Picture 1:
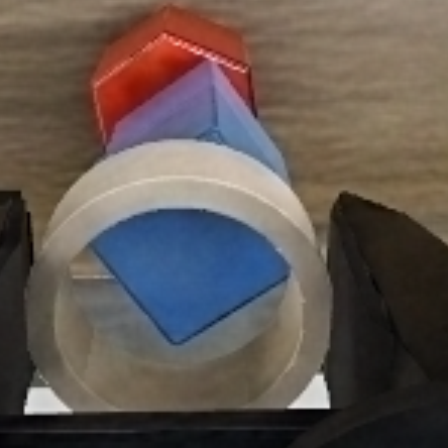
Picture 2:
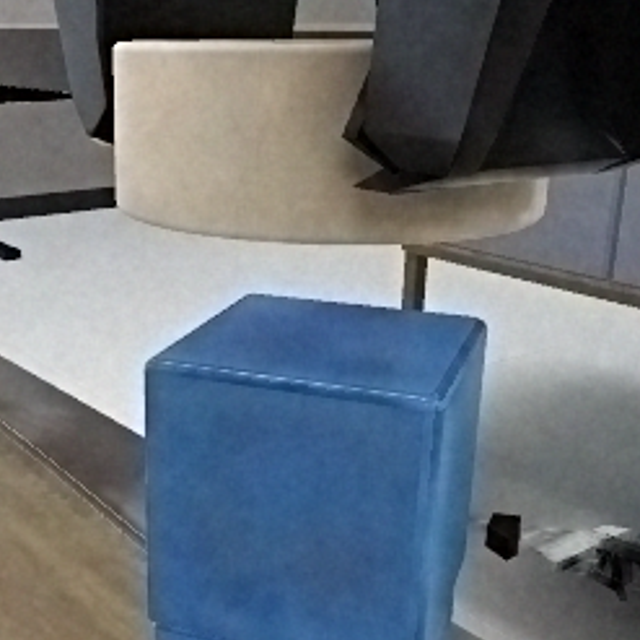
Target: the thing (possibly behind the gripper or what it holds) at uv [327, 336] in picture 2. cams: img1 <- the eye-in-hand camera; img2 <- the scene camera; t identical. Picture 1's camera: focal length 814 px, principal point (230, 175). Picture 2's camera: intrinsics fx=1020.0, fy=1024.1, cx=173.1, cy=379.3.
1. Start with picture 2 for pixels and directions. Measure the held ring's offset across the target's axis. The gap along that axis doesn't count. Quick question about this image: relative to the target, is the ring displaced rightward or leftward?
It's displaced leftward.

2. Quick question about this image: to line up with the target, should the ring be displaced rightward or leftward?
It should be displaced rightward.

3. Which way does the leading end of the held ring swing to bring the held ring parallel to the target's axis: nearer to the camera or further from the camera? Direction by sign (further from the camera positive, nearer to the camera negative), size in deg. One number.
+1

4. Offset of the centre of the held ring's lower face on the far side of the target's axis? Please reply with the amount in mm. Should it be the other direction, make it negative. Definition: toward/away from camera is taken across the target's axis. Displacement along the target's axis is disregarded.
-3.1

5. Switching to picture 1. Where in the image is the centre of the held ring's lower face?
(181, 269)

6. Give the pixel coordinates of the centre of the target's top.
(194, 244)

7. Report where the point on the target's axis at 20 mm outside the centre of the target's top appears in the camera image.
(193, 304)

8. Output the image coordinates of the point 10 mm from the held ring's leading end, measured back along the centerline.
(180, 302)

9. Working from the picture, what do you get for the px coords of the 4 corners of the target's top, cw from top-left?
(66, 224), (216, 124), (317, 264), (174, 353)

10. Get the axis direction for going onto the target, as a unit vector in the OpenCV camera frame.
[-0.04, -0.34, 0.94]

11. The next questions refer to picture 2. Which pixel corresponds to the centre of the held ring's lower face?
(324, 206)

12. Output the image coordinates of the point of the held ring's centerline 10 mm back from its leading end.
(328, 100)

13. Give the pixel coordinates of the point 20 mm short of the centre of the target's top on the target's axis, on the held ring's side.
(336, 141)

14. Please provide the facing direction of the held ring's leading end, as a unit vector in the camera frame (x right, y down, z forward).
[0.00, 0.95, 0.32]

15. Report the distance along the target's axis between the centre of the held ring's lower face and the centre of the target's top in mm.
14.1 mm

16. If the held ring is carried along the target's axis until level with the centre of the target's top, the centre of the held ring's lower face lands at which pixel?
(318, 344)

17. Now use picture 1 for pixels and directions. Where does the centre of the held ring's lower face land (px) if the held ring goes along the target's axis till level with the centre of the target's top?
(182, 230)
